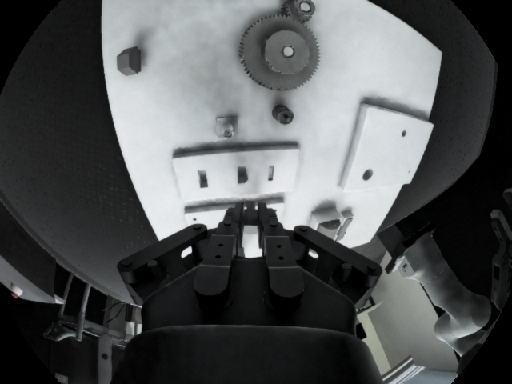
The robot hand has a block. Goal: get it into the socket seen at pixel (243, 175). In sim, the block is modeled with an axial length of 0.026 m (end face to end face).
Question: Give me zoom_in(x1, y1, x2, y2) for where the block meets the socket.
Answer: zoom_in(200, 150, 300, 250)
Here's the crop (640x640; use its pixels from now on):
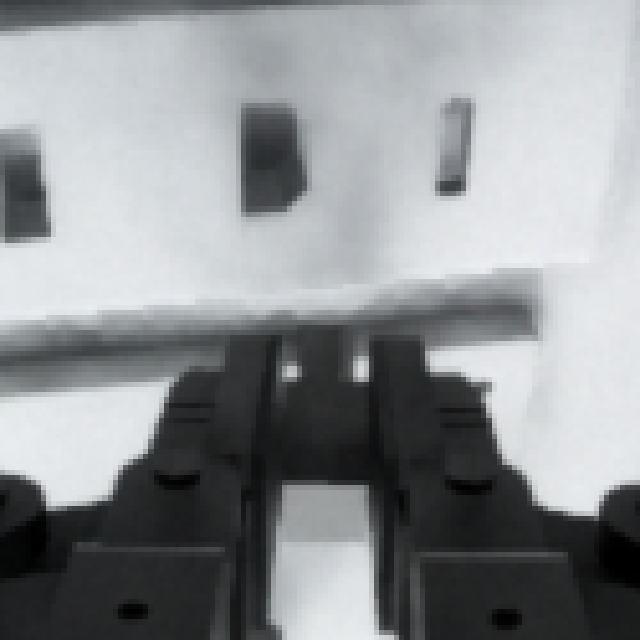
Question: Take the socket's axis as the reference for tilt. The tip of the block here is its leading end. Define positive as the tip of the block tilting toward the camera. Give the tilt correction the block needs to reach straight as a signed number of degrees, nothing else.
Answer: -15
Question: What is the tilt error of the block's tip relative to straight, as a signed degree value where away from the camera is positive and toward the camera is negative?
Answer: -15°
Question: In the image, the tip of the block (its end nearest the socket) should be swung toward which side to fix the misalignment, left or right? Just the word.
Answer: left
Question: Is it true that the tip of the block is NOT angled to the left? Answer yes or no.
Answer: yes
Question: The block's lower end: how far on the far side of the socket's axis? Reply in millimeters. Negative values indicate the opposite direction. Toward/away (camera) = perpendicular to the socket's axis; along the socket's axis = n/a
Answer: 25.9
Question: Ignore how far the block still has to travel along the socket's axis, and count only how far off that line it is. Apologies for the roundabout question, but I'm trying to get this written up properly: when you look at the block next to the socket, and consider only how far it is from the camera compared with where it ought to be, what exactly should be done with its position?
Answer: Move it closer to the camera
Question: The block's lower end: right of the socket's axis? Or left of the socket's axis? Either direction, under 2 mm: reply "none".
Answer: none
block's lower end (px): (327, 354)
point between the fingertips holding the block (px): (324, 426)
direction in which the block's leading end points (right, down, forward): [0.01, -0.83, 0.57]
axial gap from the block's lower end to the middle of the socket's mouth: 14.6 mm
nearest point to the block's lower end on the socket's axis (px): (290, 217)
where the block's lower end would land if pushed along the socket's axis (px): (311, 292)
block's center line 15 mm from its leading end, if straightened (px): (346, 425)
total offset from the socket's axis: 25.9 mm
